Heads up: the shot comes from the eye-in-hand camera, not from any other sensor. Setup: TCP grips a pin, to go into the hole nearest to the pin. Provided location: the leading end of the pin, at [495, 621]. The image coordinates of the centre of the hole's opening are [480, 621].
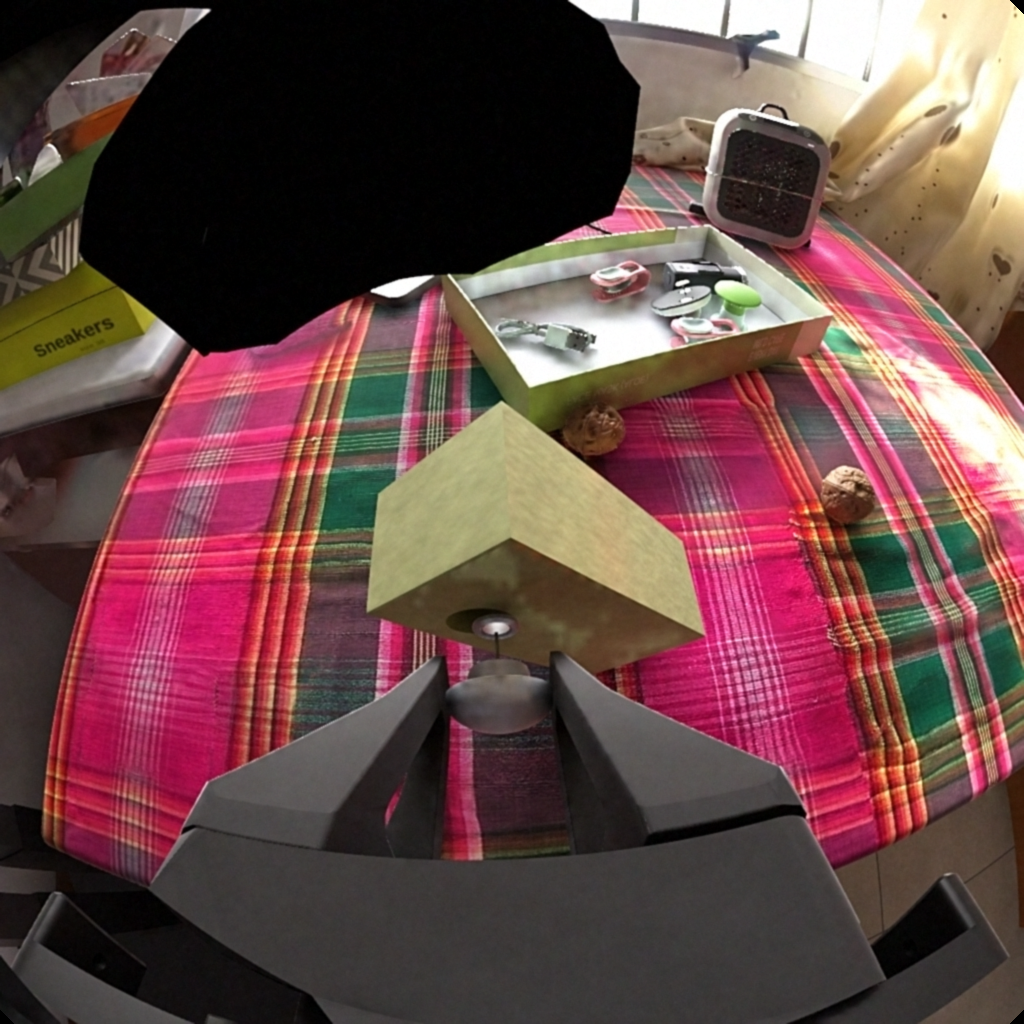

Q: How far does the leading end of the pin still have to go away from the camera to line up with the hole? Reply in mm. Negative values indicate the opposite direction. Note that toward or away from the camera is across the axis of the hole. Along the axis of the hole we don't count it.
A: 6.6

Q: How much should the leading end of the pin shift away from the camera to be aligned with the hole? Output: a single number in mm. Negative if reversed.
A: 6.6

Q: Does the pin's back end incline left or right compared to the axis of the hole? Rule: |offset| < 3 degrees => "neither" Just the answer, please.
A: neither

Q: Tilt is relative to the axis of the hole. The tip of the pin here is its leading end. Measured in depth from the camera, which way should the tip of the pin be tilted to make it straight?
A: Toward the camera

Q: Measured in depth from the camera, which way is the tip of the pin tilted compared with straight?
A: Away from the camera

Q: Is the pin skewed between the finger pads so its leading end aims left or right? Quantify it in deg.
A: Left, 1.3 degrees
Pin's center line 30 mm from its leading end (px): [501, 730]
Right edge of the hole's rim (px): [514, 620]
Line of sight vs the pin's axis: 63.7 degrees
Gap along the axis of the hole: 2.6 mm
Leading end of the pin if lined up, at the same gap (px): [480, 630]
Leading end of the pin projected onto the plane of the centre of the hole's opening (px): [495, 612]
